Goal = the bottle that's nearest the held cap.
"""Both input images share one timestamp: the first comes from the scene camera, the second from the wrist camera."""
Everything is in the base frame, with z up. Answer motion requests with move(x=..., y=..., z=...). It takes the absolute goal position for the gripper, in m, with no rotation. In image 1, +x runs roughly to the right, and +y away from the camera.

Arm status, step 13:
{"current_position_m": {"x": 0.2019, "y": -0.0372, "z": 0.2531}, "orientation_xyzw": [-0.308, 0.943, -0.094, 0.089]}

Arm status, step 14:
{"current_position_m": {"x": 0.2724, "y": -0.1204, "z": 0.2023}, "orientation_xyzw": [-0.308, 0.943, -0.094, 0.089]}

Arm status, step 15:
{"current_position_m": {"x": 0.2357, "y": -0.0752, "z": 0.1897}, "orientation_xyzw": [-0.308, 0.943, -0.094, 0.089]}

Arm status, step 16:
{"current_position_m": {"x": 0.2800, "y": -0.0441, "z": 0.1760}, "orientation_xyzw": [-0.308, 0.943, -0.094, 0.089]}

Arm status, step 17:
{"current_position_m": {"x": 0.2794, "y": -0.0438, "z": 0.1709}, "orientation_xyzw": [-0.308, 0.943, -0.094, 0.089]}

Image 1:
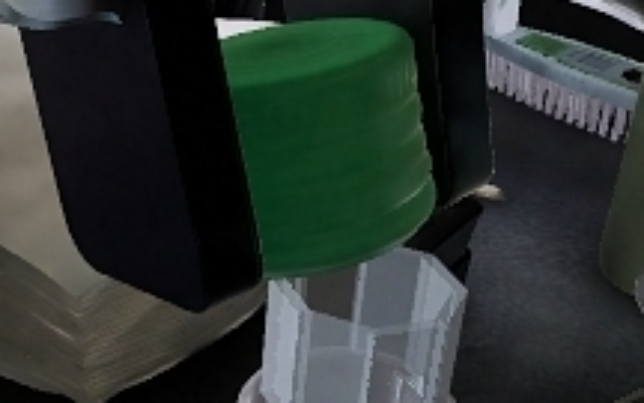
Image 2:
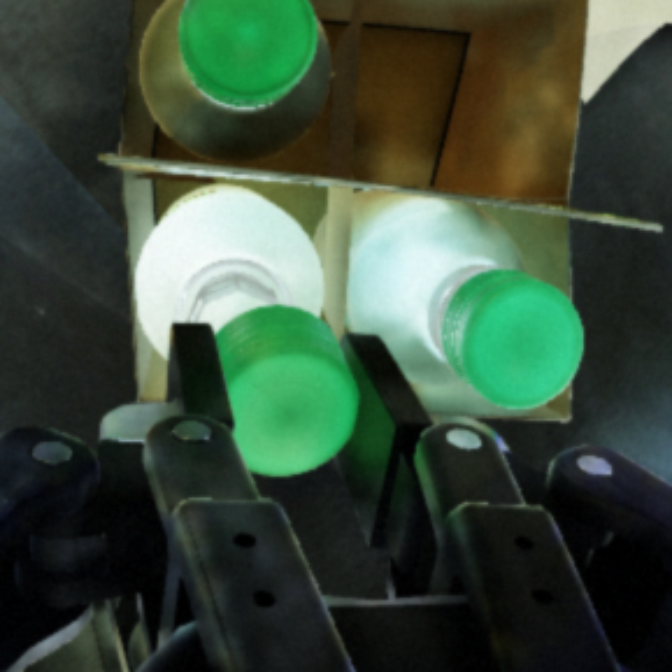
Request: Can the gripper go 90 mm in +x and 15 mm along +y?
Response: move(x=0.3694, y=-0.0288, z=0.1709)

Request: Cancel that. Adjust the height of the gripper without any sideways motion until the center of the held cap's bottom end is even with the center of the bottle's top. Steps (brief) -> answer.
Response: Now at {"x": 0.2794, "y": -0.0438, "z": 0.1709}
Move by {"x": 0.0000, "y": 0.0000, "z": -0.0059}
x: 0.2794 + 0.0000 = 0.2794
y: -0.0438 + 0.0000 = -0.0438
z: 0.1709 - 0.0059 = 0.1650
Answer: move(x=0.2794, y=-0.0438, z=0.1650)

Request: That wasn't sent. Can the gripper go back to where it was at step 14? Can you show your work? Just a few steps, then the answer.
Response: Now at {"x": 0.2794, "y": -0.0438, "z": 0.1709}
Move by {"x": -0.0070, "y": -0.0766, "z": 0.0314}
x: 0.2794 - 0.0070 = 0.2724
y: -0.0438 - 0.0766 = -0.1204
z: 0.1709 + 0.0314 = 0.2023
Answer: move(x=0.2724, y=-0.1204, z=0.2023)
